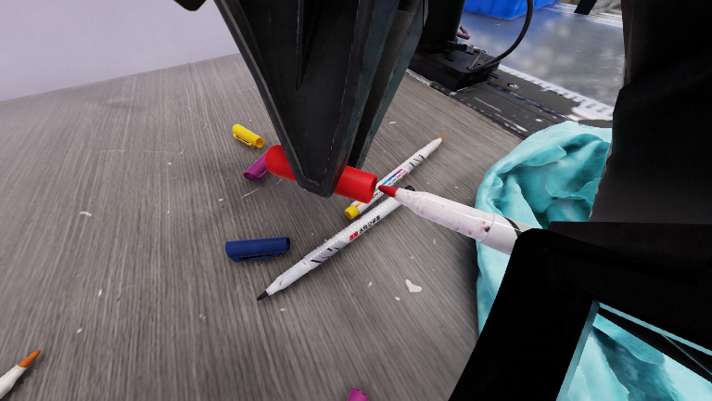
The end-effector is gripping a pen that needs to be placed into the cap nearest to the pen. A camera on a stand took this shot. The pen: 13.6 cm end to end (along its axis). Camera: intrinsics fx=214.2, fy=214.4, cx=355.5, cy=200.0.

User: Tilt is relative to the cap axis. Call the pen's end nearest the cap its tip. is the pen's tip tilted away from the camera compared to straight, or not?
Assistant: yes

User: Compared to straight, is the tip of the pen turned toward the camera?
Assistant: No

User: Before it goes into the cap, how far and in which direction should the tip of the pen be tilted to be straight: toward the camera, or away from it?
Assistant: 8° toward the camera

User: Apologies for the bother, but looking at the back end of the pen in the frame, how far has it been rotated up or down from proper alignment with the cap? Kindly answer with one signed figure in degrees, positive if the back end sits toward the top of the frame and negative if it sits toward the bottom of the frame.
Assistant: -4°

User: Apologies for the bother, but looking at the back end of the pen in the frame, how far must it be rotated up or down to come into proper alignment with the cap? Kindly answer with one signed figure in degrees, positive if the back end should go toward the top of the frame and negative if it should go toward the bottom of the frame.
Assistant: +4°

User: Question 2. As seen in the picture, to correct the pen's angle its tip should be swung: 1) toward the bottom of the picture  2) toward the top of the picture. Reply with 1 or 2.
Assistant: 1

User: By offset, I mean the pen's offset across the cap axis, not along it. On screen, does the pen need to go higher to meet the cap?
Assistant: No

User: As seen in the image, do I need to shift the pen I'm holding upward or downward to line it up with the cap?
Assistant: downward

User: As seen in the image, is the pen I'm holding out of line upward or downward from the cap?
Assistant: upward
